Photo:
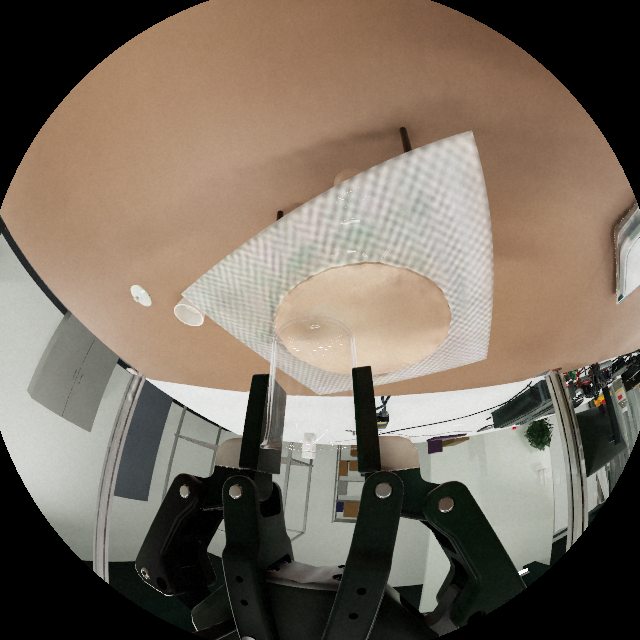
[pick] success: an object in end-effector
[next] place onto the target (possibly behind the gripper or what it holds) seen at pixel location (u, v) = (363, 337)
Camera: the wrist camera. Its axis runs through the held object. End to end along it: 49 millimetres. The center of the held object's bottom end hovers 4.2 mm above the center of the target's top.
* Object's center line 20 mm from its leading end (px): (313, 375)
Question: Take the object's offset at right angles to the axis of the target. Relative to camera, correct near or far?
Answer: Far
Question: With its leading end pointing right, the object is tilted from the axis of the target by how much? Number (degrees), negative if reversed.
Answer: -5
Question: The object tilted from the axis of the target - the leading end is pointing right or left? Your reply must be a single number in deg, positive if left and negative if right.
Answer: 5
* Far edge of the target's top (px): (355, 376)
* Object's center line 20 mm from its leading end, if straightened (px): (308, 373)
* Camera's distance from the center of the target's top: 11.1 cm
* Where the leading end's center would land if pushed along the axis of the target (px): (314, 323)
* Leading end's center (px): (313, 331)
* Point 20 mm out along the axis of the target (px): (364, 376)
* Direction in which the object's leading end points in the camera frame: [-0.01, -0.84, 0.54]
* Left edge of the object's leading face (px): (279, 332)
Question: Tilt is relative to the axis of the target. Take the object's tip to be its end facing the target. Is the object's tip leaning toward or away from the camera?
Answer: It's leaning toward the camera.
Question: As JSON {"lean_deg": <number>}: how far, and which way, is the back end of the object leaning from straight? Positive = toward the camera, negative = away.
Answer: {"lean_deg": -7}
